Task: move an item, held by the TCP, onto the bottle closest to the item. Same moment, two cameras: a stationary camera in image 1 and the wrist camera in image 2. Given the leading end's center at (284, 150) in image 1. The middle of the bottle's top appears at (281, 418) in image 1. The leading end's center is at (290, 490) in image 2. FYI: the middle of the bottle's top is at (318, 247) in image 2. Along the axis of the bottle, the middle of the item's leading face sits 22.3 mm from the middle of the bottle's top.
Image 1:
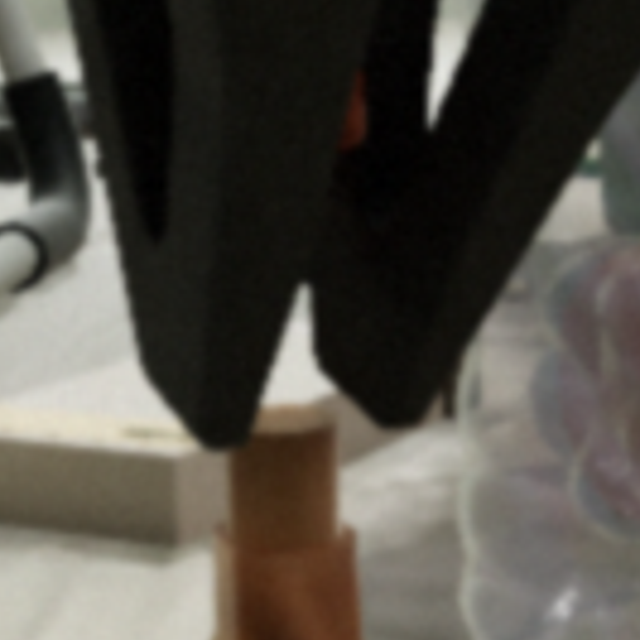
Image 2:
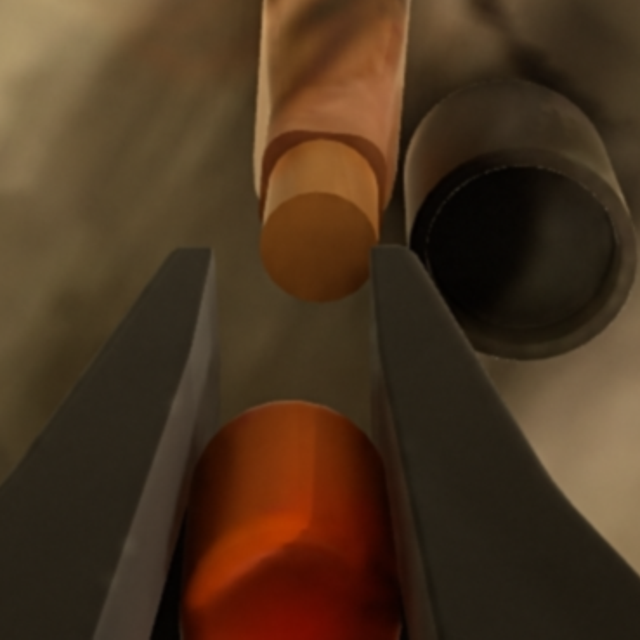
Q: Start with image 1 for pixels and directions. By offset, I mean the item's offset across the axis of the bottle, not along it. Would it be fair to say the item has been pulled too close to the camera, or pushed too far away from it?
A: pulled

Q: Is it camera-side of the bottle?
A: Yes.

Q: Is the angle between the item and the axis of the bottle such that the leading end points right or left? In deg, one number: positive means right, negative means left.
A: 0

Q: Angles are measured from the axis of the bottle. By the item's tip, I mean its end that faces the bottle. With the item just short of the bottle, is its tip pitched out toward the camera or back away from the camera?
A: Out toward the camera
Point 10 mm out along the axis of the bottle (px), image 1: (278, 297)
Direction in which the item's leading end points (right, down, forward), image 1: [0.02, 1.00, -0.06]
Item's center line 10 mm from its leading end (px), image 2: (290, 594)
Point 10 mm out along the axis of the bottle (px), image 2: (313, 319)
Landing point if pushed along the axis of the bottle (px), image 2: (306, 296)
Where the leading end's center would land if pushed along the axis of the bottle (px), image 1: (292, 431)
